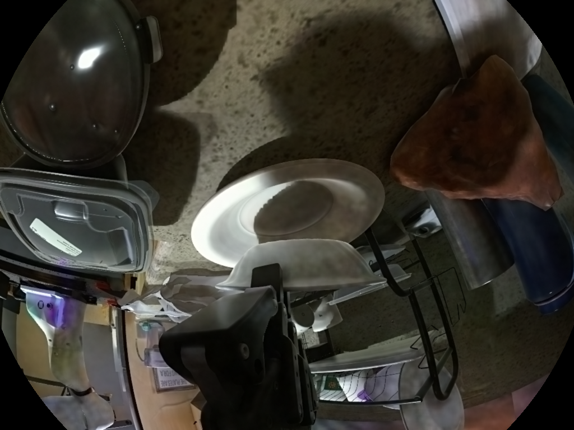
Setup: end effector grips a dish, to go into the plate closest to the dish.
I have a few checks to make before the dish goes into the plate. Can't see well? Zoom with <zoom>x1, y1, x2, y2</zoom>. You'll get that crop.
<zoom>160, 90, 490, 420</zoom>
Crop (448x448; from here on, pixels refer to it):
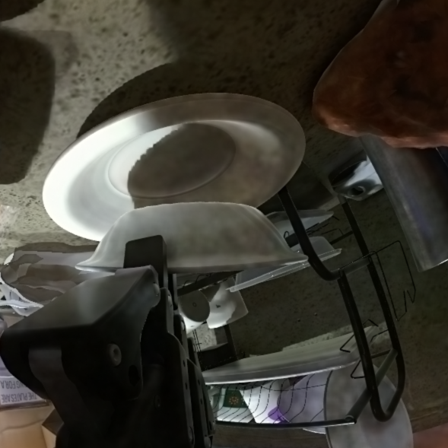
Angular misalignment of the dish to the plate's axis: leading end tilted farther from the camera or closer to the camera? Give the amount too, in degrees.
closer, 12°
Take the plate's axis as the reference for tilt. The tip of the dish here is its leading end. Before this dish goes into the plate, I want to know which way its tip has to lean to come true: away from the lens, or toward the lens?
Away from the lens
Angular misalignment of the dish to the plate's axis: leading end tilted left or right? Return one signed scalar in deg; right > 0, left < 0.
13
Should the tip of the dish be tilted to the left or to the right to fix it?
The tip should be tilted to the left.
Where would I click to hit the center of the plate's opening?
[181, 199]
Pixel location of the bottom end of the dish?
[190, 214]
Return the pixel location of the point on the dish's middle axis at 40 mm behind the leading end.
[191, 262]
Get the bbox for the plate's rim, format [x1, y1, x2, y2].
[61, 119, 291, 241]
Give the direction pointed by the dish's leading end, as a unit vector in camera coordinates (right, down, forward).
[-0.02, -0.95, 0.31]
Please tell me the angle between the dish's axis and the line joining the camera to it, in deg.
81°
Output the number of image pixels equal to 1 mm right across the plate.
1.2
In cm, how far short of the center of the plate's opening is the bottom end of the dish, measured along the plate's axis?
1.6 cm
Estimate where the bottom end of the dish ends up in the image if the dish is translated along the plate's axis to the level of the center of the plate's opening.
[185, 197]
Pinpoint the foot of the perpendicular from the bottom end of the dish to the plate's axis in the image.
[186, 216]
